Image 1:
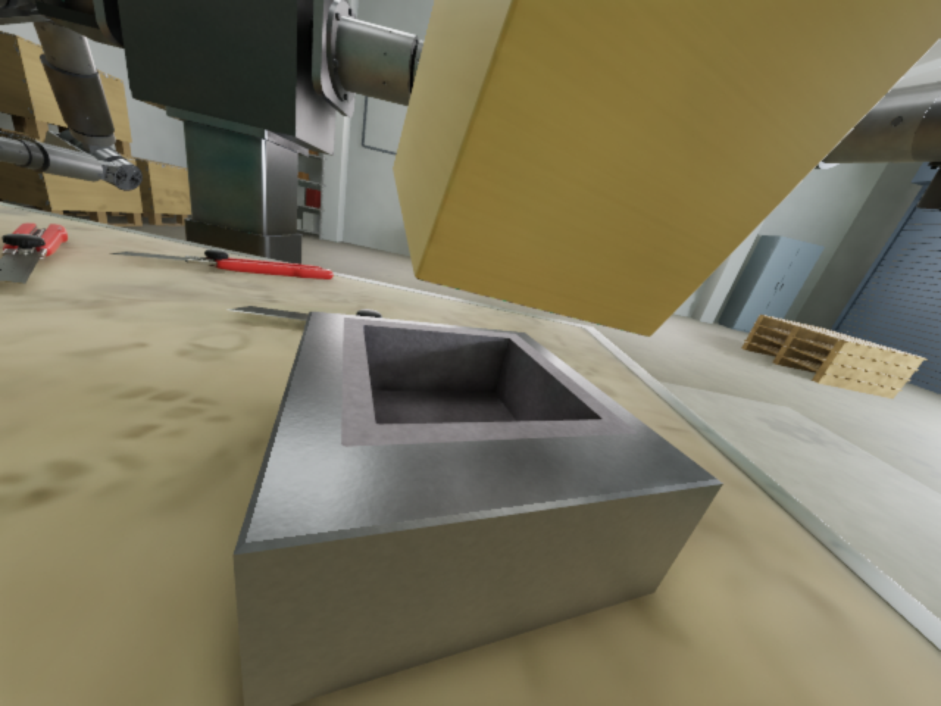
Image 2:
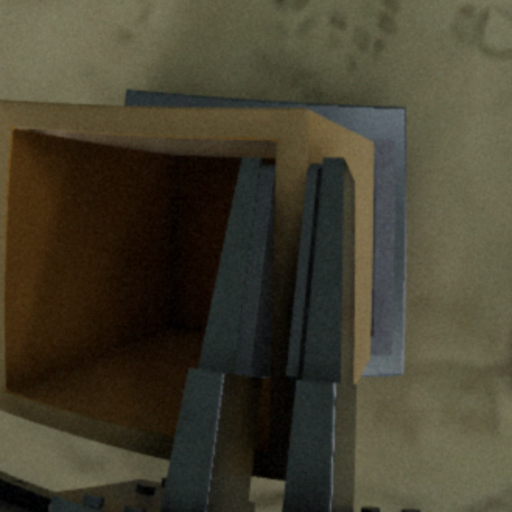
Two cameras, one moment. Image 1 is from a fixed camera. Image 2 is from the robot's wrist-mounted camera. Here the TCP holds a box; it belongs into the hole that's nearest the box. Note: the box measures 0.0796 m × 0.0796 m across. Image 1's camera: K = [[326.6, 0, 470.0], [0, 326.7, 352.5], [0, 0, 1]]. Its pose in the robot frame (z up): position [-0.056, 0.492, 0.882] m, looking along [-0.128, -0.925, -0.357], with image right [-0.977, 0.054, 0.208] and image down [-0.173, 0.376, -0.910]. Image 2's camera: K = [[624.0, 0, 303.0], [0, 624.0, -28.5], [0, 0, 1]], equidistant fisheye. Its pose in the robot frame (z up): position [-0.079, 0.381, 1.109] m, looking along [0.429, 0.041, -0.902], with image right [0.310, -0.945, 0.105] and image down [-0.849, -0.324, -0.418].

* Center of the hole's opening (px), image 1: [466, 365]
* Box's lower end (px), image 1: [510, 246]
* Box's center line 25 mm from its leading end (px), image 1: [547, 174]
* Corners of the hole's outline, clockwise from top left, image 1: [362, 324], [509, 337], [603, 419], [375, 424]
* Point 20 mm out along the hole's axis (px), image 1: [476, 322]
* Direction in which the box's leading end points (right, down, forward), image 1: [-0.40, 0.71, 0.58]
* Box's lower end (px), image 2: [262, 248]
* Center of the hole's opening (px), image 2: [282, 245]
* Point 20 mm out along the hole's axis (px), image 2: [285, 245]
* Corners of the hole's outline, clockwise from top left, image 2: [193, 148], [376, 157], [373, 336], [182, 330]
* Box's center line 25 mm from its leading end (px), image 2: [239, 255]
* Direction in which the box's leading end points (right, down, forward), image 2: [0.24, 0.33, 0.91]
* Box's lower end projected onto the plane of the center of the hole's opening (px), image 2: [257, 247]
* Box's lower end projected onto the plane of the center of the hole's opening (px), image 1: [478, 377]
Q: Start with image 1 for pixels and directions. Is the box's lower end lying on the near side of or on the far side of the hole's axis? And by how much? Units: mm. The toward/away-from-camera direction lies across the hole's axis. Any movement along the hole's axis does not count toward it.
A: 9.2 mm to the near side
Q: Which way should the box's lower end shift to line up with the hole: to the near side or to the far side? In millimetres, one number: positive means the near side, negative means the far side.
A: -9.2
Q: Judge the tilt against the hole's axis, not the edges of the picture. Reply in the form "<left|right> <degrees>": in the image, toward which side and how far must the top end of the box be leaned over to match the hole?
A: left 13.5
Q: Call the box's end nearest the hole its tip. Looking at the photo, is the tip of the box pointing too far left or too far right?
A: It's pointing too far left.
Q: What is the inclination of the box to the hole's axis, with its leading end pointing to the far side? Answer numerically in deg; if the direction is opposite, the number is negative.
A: +15.5
